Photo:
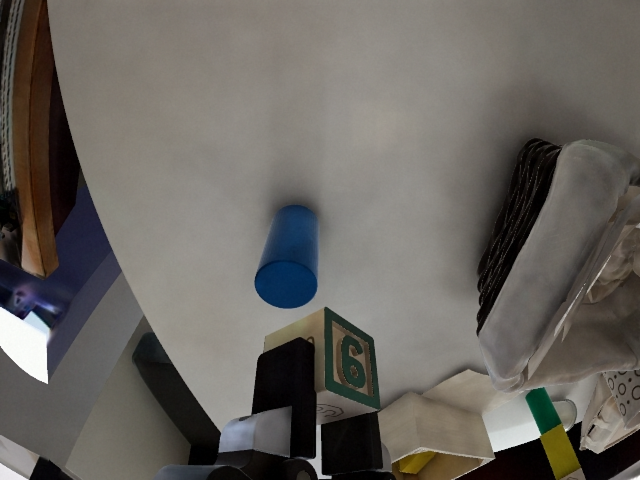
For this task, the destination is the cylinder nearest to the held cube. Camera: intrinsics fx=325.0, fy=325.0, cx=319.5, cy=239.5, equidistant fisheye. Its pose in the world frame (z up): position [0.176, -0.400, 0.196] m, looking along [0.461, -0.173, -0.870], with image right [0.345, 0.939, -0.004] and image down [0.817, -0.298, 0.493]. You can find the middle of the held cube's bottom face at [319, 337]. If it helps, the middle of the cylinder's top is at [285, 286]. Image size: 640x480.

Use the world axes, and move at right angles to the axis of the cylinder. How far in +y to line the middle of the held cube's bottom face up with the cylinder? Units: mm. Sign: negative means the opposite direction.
-14.2

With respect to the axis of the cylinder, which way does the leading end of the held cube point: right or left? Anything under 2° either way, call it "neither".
neither

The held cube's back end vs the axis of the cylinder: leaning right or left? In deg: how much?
right, 1.3°

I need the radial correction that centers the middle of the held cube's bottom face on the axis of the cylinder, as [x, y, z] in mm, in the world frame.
[-7.1, -14.2, 0.0]

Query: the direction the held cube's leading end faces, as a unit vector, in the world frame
[-0.20, 0.07, -0.98]

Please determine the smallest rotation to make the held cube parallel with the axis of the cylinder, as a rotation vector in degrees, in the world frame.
[-4, -12, 0]

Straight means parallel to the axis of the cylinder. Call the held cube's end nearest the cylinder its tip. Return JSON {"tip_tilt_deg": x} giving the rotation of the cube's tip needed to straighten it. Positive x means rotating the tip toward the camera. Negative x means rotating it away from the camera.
{"tip_tilt_deg": -12.3}

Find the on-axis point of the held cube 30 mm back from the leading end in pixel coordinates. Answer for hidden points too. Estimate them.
[319, 410]

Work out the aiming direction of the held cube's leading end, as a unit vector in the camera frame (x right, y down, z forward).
[0.00, -0.67, 0.74]

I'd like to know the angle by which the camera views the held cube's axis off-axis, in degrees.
59.1°

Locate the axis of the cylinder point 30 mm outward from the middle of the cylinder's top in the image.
[278, 334]

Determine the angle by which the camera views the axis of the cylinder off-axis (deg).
38.3°

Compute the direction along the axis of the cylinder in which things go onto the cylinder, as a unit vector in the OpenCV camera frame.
[0.00, -0.49, 0.87]

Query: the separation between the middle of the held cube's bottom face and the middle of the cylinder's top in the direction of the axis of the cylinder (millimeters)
29.5 mm

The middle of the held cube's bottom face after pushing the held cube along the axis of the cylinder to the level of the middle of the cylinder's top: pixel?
[320, 290]

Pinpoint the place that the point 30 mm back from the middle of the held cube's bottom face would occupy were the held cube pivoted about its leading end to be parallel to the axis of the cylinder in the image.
[319, 403]
